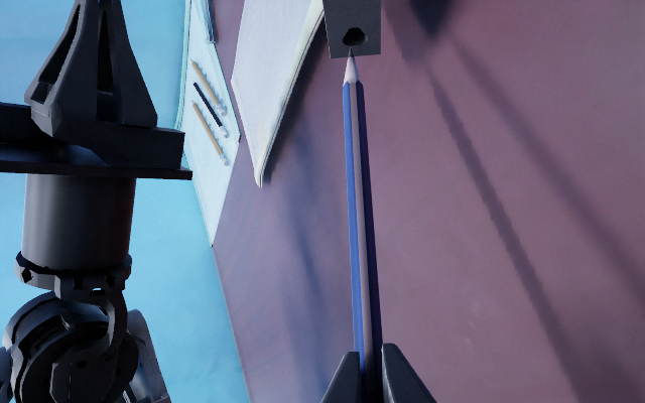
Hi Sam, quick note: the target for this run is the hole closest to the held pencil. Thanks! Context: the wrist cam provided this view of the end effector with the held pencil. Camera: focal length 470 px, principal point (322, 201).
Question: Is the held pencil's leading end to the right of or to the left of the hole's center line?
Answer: left

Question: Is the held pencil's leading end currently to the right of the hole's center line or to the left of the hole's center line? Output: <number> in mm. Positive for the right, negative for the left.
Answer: -1.7

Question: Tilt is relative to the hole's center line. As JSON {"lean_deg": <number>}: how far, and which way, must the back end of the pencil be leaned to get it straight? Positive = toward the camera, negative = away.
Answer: {"lean_deg": -4.6}

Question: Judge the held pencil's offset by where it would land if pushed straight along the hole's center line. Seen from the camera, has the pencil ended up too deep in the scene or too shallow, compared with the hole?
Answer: Too deep
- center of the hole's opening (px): (354, 37)
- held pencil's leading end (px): (350, 47)
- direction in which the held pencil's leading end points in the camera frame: [-0.01, -0.86, 0.50]
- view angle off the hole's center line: 45.4°
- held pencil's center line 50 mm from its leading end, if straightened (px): (356, 168)
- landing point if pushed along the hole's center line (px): (350, 42)
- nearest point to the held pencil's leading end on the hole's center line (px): (355, 42)
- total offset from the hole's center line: 2.9 mm
